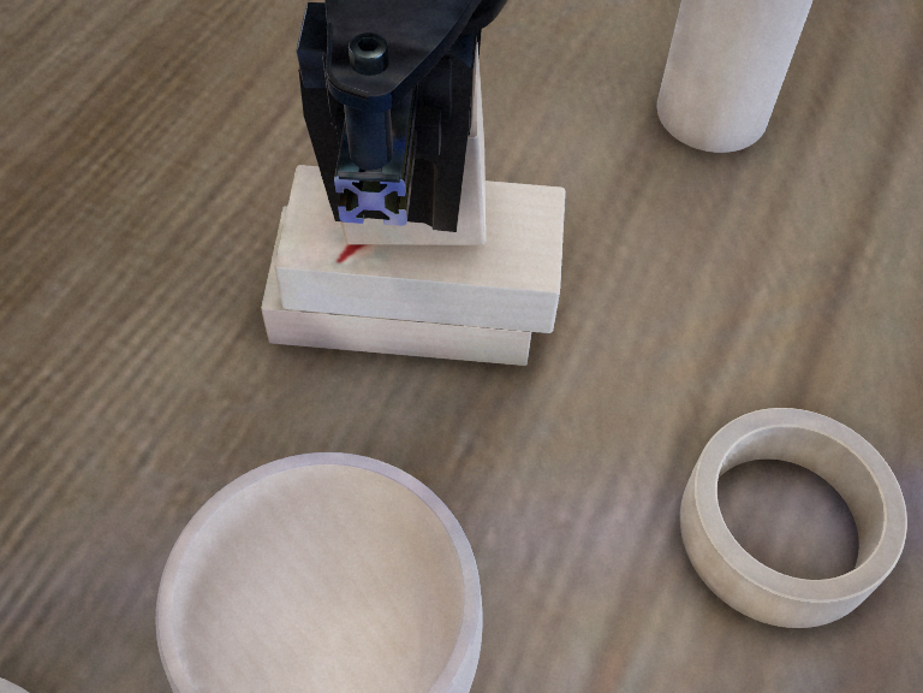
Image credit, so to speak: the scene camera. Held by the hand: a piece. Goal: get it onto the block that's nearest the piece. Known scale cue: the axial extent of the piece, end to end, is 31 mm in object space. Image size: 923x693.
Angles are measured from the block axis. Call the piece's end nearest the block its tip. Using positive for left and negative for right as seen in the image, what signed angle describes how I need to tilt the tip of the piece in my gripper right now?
5°
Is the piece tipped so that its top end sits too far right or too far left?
left
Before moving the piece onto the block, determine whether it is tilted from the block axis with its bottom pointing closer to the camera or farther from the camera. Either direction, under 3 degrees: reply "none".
none
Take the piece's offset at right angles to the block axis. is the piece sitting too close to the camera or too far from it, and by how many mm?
too far from the camera, 5.7 mm
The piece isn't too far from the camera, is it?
Yes, it is.
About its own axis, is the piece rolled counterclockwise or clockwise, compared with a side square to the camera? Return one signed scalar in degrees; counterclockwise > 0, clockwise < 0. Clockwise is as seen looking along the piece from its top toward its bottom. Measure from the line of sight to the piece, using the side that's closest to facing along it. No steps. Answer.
-10
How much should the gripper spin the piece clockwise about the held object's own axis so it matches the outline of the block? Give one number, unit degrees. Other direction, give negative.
3
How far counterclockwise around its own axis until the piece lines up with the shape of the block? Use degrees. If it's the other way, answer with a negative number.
-3
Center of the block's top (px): (423, 225)
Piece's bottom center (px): (416, 193)
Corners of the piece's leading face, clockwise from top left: (353, 145), (489, 143), (485, 246), (340, 247)
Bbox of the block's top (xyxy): [271, 162, 566, 293]
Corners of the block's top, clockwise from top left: (296, 162), (566, 185), (560, 293), (271, 267)
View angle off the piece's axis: 42 degrees
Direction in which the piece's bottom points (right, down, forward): [0.06, 0.55, 0.84]
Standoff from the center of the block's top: 3.5 mm
